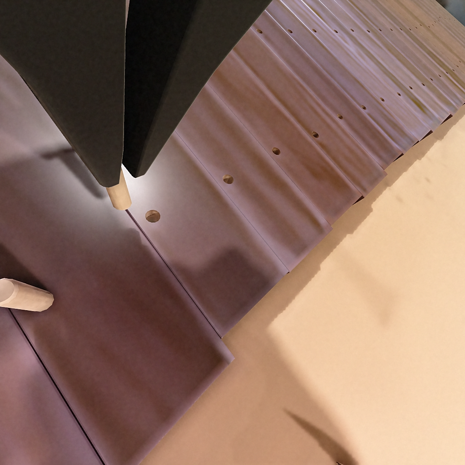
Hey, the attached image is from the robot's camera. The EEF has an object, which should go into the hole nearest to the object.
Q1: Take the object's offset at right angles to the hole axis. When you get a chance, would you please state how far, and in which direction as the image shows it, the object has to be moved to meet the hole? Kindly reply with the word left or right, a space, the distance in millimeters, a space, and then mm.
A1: right 9.2 mm
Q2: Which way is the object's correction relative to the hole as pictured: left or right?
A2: Right
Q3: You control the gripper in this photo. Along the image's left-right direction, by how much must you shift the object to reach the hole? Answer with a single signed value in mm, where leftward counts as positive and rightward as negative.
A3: -9.2 mm
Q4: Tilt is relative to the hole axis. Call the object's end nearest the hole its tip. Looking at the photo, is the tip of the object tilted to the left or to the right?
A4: To the right.
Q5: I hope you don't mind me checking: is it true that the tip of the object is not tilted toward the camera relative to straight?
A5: No
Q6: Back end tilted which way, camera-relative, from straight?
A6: Away from the camera.
